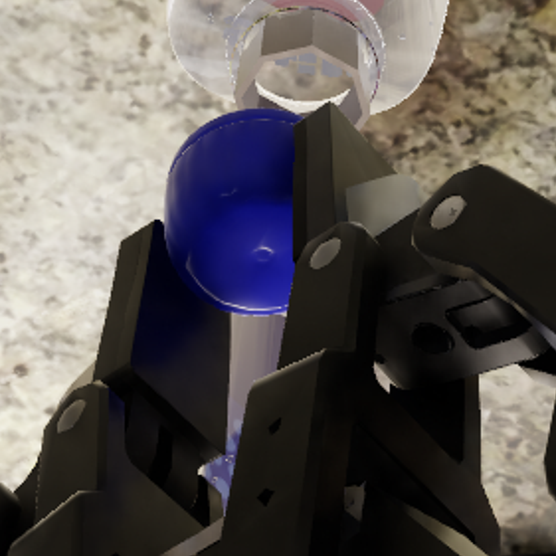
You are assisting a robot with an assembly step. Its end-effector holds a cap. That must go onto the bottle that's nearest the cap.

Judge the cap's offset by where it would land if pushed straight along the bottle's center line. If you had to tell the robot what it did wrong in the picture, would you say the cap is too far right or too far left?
I'd say it's too far left.

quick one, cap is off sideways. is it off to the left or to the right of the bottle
to the left

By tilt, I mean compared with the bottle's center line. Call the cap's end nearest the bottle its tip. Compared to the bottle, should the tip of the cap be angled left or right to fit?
Right.

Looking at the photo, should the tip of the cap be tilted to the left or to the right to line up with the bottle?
To the right.

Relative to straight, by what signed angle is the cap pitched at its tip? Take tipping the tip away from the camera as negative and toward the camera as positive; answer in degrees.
+4°
